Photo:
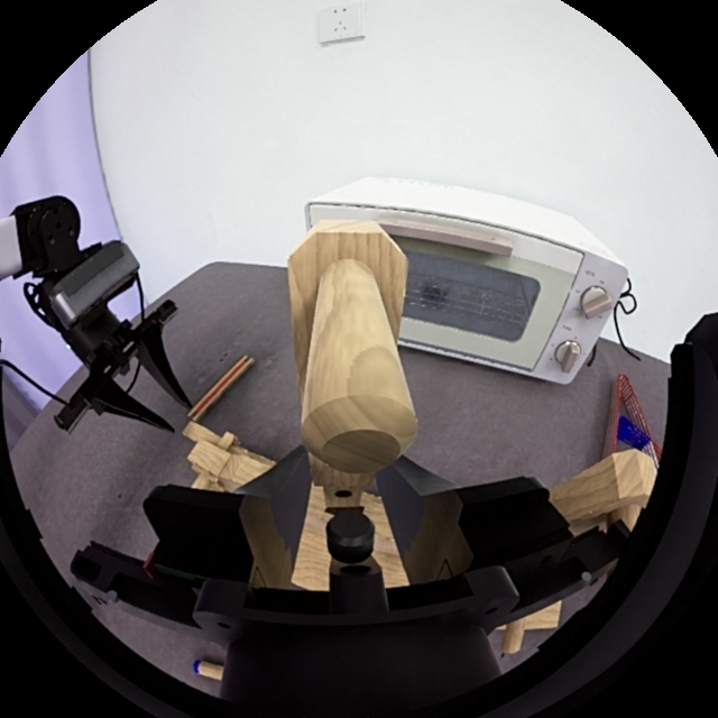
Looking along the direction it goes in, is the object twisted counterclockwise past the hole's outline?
Yes.
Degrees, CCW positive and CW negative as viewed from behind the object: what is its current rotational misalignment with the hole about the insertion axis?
22°
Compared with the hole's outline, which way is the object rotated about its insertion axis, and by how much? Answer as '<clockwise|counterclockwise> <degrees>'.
counterclockwise 22
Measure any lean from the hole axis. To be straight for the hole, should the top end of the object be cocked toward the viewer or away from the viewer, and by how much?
Toward the viewer, 7°
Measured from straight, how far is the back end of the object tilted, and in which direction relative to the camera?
7°, away from the camera
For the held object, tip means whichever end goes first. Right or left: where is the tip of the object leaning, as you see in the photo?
left
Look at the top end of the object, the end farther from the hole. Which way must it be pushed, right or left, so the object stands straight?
Left
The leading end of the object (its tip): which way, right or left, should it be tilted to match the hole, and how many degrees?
Right, 5°
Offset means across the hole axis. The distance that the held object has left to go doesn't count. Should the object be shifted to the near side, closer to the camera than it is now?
Yes
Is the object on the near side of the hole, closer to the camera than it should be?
No
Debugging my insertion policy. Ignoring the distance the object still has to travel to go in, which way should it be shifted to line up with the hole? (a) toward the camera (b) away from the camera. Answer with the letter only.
a
